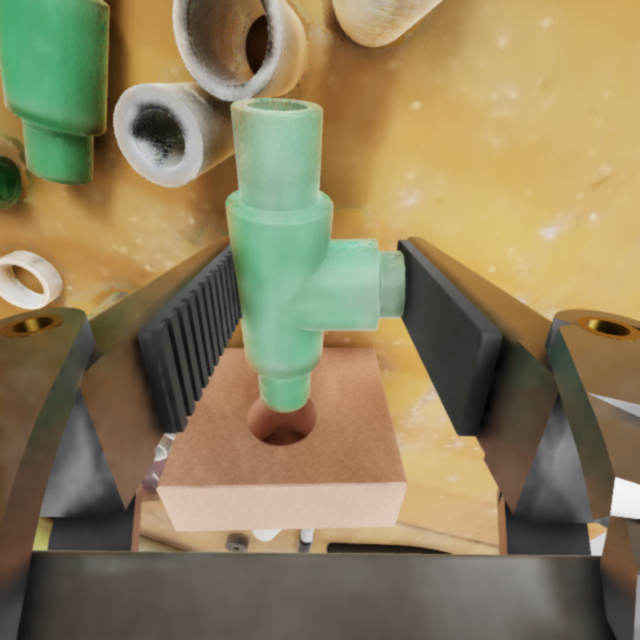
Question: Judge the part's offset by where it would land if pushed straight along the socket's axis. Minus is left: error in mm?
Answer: 1.6 mm

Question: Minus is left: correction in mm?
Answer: -1.6 mm

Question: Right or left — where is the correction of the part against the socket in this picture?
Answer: Left

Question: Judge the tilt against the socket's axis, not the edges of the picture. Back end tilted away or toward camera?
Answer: toward

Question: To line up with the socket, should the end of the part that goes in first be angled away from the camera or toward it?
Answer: toward

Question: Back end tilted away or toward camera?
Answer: toward
